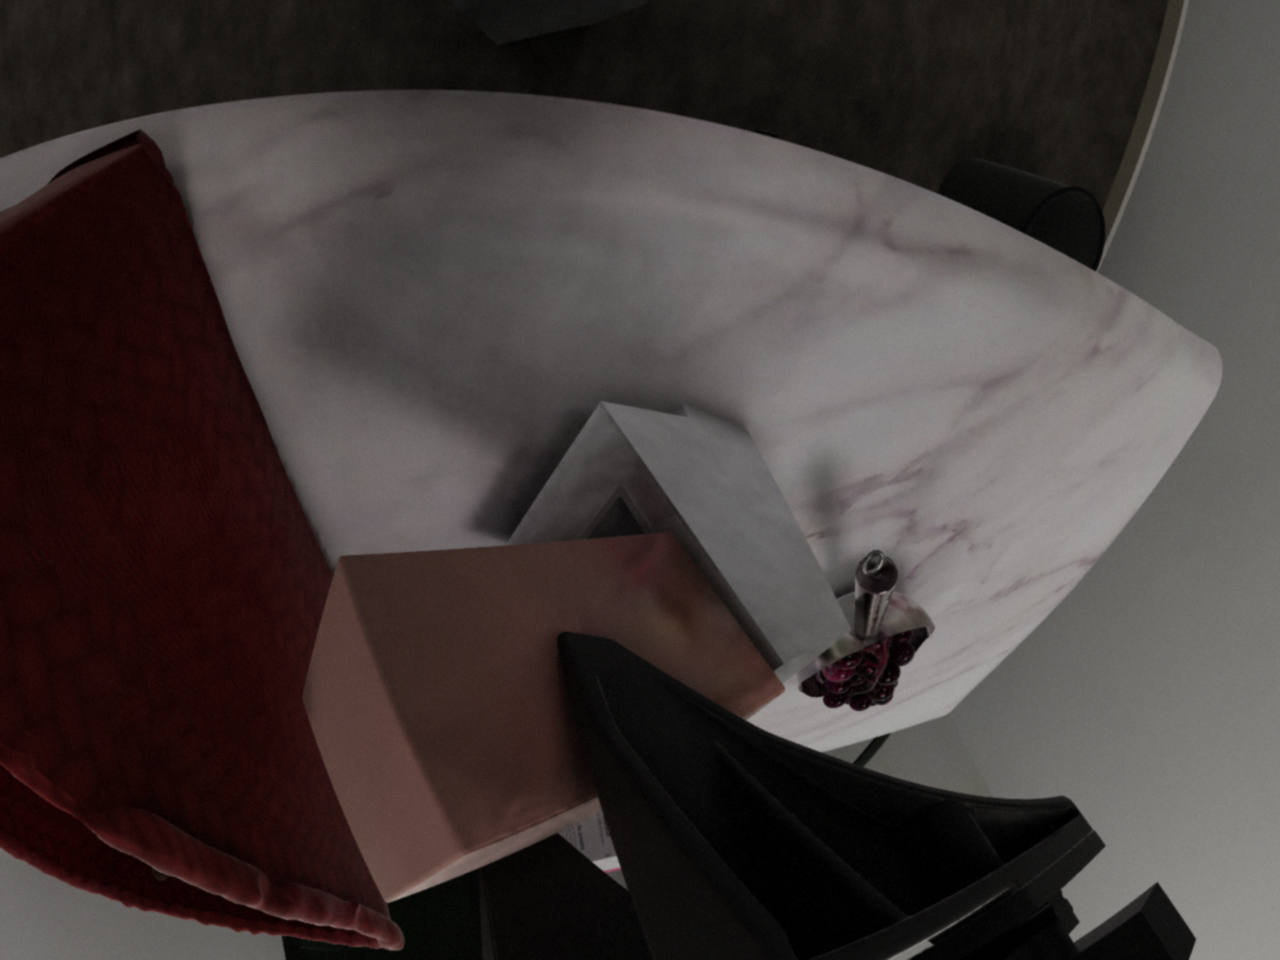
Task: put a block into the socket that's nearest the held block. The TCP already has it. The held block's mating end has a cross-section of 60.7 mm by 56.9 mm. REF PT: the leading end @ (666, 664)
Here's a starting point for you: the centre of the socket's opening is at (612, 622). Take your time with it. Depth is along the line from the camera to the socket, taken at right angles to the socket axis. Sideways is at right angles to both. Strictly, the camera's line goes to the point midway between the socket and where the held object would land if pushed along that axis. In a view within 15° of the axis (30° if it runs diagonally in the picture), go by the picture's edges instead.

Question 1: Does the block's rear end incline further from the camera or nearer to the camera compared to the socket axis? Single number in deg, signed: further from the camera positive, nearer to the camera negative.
-1
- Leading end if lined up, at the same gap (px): (610, 622)
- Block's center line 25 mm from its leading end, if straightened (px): (607, 682)
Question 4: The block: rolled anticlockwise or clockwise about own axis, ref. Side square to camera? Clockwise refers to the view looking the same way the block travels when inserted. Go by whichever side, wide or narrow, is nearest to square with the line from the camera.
Anticlockwise
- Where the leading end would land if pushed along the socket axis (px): (668, 663)
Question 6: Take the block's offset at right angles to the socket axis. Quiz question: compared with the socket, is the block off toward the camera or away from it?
Toward it
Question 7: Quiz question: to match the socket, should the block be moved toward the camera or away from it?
Away from it
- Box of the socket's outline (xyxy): [536, 495, 717, 735]
